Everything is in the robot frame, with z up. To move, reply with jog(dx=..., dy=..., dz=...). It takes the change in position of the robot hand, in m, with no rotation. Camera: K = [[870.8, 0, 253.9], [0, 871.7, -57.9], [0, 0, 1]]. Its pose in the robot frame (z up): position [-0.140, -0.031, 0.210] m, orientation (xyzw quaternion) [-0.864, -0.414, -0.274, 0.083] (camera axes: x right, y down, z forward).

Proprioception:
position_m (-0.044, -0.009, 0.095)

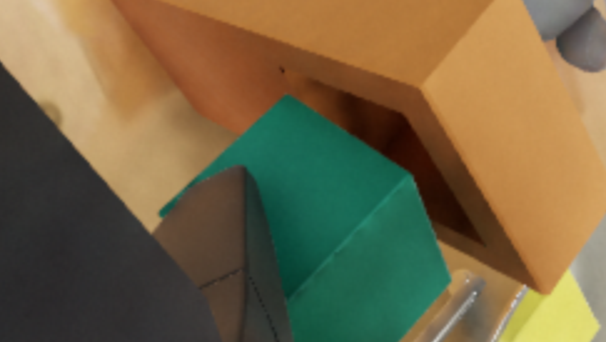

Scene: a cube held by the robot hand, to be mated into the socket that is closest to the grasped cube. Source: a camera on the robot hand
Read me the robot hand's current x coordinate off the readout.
-0.044
